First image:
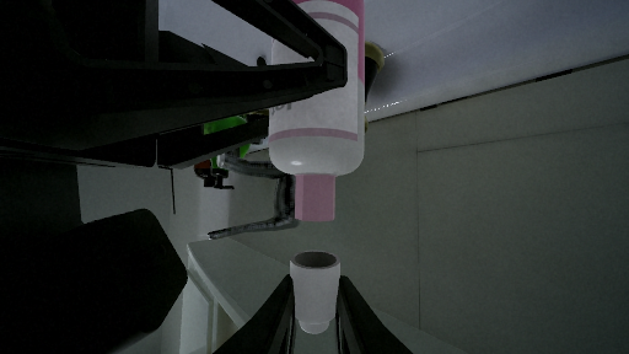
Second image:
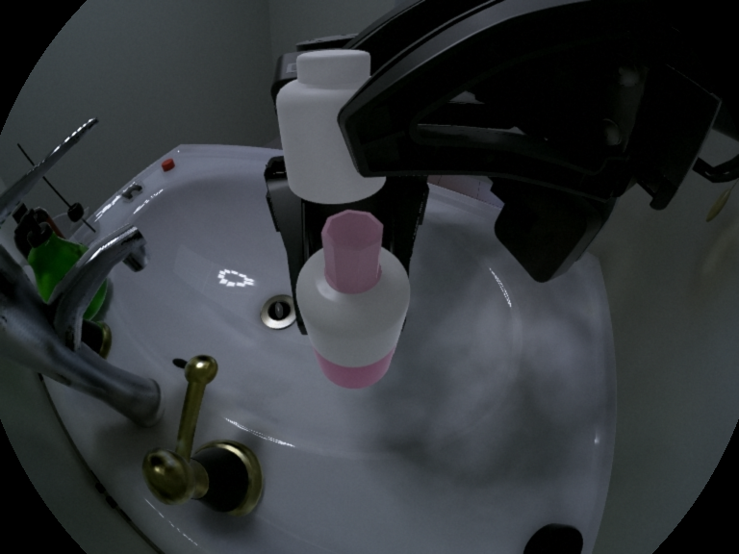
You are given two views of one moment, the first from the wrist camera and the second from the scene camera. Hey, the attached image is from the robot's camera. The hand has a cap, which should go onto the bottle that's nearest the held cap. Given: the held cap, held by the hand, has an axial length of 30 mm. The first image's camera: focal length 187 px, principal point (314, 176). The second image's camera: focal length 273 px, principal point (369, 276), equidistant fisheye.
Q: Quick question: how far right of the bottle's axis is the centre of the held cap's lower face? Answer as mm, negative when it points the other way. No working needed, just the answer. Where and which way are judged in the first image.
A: 0
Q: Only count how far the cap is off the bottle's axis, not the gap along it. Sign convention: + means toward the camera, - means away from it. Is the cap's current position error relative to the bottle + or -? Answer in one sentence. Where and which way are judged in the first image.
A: The error is -.
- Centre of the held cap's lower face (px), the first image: (315, 258)
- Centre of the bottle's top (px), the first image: (315, 218)
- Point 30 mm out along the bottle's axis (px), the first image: (314, 286)
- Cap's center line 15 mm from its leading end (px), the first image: (314, 291)
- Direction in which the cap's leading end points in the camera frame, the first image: [0.02, -1.00, 0.05]
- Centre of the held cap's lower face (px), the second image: (336, 175)
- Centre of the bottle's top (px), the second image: (353, 228)
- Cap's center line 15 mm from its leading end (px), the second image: (334, 117)
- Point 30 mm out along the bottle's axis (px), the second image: (354, 132)
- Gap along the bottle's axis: 20 mm
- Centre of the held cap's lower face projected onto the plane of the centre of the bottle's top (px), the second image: (339, 233)
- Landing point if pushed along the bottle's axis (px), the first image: (316, 216)
